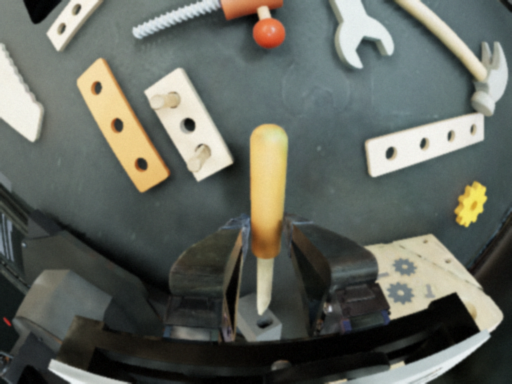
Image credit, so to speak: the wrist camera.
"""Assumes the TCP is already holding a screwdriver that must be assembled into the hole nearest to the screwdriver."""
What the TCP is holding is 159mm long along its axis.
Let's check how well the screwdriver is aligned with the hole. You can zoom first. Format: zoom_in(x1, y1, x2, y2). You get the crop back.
zoom_in(220, 250, 320, 350)
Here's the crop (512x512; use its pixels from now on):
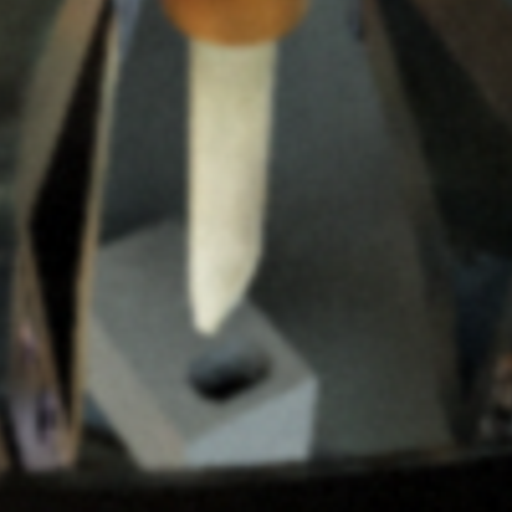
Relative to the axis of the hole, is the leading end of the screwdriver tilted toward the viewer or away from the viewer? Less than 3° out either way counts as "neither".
Away
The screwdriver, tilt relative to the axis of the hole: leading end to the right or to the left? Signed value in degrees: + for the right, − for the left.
-1
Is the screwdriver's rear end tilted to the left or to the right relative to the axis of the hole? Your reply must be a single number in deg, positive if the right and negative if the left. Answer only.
1
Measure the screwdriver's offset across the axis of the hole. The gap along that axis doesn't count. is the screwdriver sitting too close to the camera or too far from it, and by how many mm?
too far from the camera, 6.2 mm
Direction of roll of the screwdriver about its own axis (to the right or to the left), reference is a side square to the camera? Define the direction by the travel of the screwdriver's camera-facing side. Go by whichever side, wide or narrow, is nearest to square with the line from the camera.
Left
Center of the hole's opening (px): (229, 369)
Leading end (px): (222, 308)
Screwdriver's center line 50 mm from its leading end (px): (230, 126)
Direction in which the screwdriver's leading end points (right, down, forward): [0.00, 0.88, 0.48]
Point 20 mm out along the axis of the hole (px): (231, 304)
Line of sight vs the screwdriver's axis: 32°
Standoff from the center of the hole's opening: 10.8 mm
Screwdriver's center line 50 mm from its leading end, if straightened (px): (225, 106)
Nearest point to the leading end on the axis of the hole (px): (231, 336)
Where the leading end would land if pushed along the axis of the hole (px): (221, 342)
